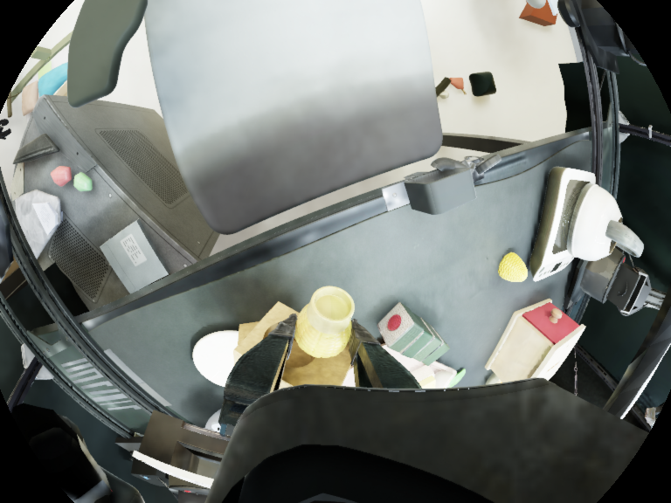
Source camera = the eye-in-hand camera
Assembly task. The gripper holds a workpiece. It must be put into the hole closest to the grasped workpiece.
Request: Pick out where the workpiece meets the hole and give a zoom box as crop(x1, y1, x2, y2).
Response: crop(190, 230, 380, 420)
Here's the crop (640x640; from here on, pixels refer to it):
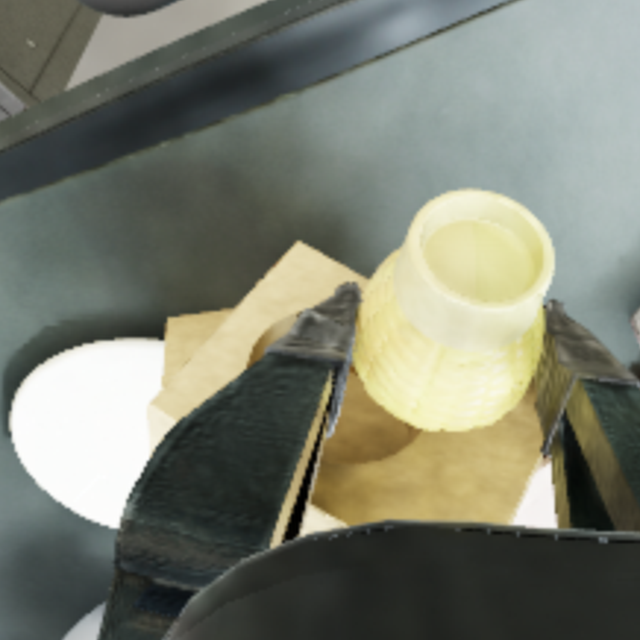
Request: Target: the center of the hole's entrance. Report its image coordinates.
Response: (340, 382)
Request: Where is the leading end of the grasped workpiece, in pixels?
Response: (440, 350)
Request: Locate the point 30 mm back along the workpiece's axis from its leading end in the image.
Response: (471, 274)
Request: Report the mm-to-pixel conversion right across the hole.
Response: 4.8
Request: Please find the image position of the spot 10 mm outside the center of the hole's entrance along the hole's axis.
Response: (347, 355)
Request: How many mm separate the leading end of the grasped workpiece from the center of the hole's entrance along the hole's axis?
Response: 11.0 mm
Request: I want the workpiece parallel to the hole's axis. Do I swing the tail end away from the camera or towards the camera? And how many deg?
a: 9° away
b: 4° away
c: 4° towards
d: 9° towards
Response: a
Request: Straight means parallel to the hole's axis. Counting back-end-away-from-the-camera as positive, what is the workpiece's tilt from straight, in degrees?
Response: -9 degrees
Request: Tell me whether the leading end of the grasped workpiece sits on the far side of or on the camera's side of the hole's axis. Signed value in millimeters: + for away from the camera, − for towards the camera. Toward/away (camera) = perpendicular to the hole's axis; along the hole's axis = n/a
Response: 8.5
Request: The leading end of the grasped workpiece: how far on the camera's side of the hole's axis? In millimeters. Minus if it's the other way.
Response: -8.5
